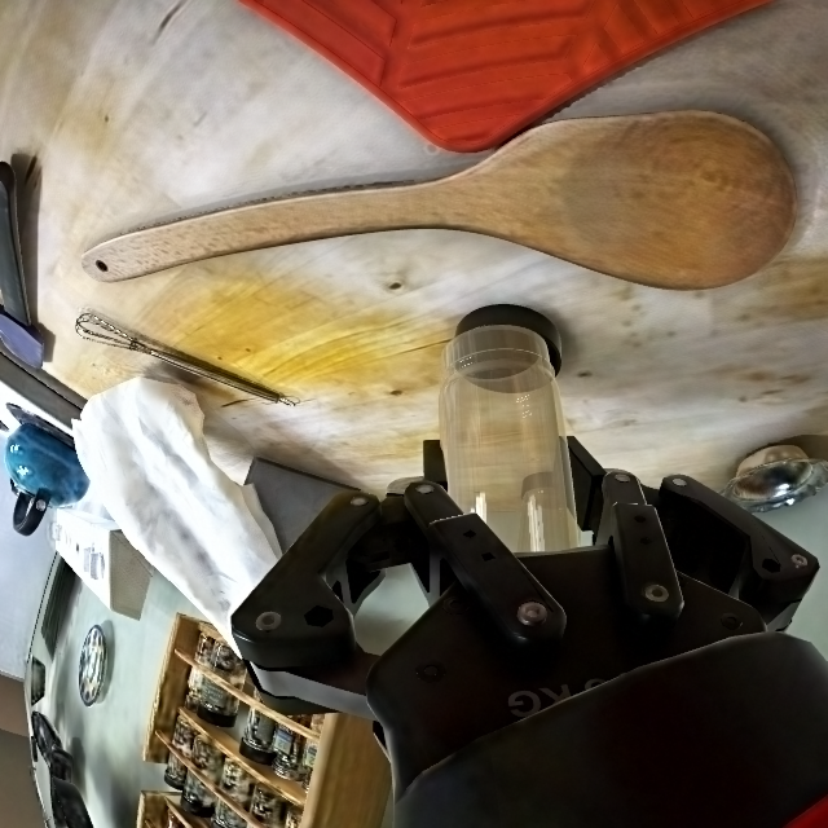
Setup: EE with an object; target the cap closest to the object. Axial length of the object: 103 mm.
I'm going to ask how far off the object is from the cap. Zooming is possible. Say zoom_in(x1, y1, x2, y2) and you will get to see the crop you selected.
zoom_in(270, 160, 740, 630)
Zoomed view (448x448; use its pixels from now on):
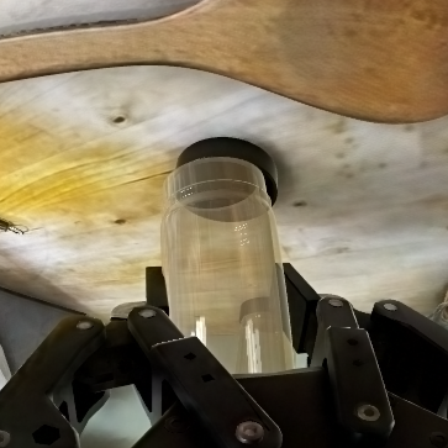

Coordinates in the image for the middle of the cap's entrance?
(224, 192)

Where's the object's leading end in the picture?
(213, 186)

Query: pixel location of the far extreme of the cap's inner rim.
(221, 220)

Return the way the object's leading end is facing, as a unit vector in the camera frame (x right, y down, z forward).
[-0.01, -0.91, 0.41]

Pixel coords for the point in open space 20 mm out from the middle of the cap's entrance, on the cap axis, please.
(221, 228)

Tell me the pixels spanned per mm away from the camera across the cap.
1.3

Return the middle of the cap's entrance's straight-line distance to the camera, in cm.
19.0 cm

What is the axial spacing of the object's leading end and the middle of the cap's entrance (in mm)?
6.1

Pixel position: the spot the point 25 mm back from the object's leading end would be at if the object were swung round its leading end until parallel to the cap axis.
(208, 235)

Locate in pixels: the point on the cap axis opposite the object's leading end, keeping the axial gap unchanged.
(223, 203)

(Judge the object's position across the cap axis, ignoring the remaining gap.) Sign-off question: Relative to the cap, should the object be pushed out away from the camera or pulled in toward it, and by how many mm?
Out away from the camera, 11.0 mm

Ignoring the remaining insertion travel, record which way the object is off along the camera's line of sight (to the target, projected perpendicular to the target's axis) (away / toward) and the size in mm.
Toward, 11.0 mm

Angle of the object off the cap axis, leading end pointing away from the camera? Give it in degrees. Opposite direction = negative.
-7

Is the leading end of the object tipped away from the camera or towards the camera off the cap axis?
Towards

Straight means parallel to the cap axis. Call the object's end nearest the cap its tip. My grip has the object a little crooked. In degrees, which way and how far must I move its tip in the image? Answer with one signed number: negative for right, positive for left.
-11°

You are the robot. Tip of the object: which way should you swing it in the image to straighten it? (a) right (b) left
a
